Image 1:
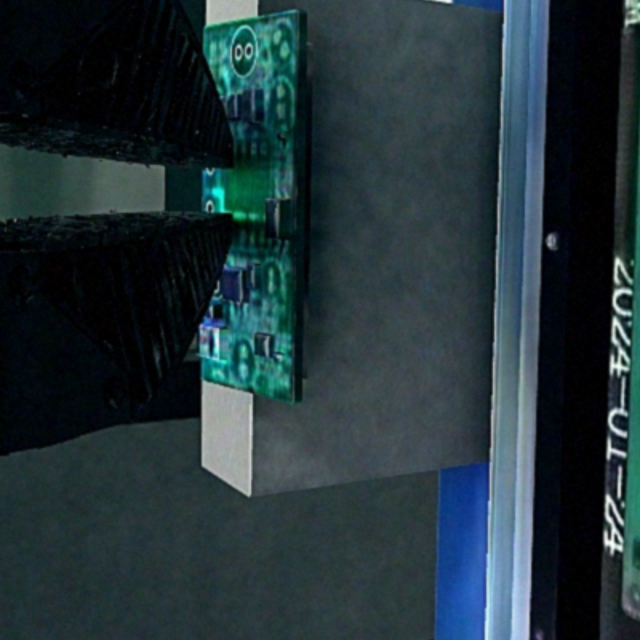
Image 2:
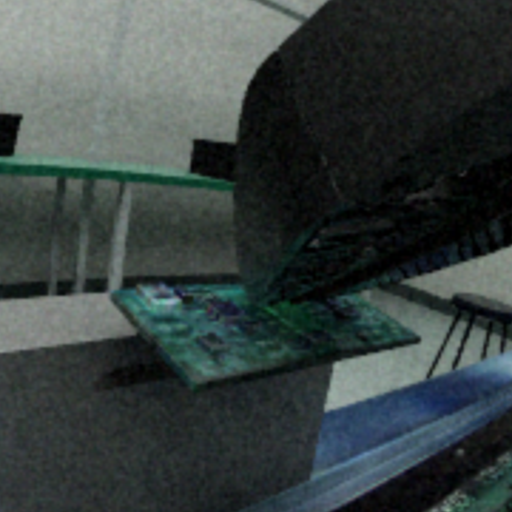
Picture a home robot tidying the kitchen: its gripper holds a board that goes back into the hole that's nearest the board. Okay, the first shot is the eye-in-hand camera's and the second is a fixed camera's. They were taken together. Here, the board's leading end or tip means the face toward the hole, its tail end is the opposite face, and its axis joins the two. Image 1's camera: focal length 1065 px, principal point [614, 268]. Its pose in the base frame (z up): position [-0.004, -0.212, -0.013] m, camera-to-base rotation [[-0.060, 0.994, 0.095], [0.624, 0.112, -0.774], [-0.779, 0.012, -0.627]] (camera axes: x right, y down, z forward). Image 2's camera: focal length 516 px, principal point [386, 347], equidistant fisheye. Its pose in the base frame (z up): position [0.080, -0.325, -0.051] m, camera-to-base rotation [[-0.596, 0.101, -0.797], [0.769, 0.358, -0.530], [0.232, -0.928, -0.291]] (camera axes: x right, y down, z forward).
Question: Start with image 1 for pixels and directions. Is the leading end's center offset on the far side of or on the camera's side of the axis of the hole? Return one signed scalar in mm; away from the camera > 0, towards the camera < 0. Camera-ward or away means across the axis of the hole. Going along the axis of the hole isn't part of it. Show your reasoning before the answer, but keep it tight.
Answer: Image 1: leading end at [201, 204], hole at [299, 212]
Image 2: leading end at [240, 282], hole at [220, 359]
Let g be the gap along the axis, d the offset away from image 1's camera, and s the offset downward in image 1
s ≈ 0.0 mm
In image 1 it looks -17.6 mm out along the axis: 0.38 g + 0.92 d = -17.6
In image 2 it looks -5.5 mm out along the axis: 0.7 g + 0.35 d - 0.62 s = -5.5
Solving: g = 2.2 mm, d = -20.0 mm
So: -20.0
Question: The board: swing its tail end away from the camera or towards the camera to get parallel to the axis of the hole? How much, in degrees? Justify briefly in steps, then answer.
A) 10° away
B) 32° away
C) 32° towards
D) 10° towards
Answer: If it were straight, the board would be seen about 18° from end-on
It's seen about 28° from end-on
Its tail end leans 28 - 18 = 10° away from the camera, so its leading end points towards the camera
So: D
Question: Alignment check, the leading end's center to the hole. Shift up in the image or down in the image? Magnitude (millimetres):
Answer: 0.0 mm
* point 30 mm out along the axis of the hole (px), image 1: [365, 217]
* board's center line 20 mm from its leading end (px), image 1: [258, 207]
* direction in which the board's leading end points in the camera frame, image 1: [-0.75, -0.06, 0.66]
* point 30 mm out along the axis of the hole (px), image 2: [307, 413]
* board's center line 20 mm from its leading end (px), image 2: [296, 325]
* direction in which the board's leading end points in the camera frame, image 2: [-0.75, -0.51, 0.43]
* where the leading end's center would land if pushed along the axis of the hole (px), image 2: [235, 280]
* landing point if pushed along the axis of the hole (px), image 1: [198, 204]
